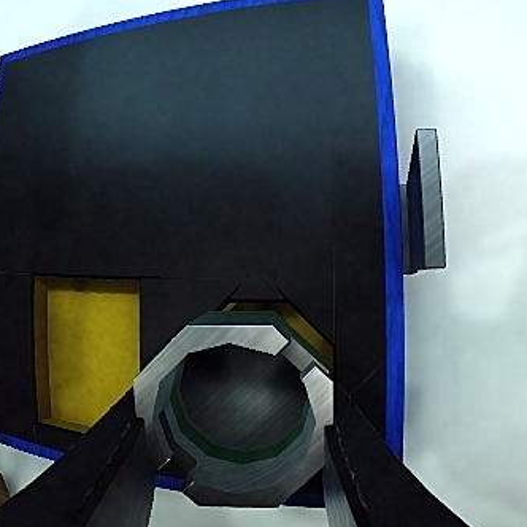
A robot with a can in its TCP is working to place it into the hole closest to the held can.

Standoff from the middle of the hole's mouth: 12 mm
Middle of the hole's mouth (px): (256, 376)
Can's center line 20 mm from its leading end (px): (237, 408)
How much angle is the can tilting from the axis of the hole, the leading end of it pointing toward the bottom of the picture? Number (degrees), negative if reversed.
-3
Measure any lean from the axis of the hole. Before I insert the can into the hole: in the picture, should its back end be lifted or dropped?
Lifted
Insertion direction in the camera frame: [0.19, 0.18, 0.96]
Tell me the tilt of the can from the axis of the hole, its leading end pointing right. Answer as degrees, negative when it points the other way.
-13
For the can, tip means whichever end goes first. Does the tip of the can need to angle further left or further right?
Further right
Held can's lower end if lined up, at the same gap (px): (244, 384)
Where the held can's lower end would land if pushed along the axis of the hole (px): (256, 378)
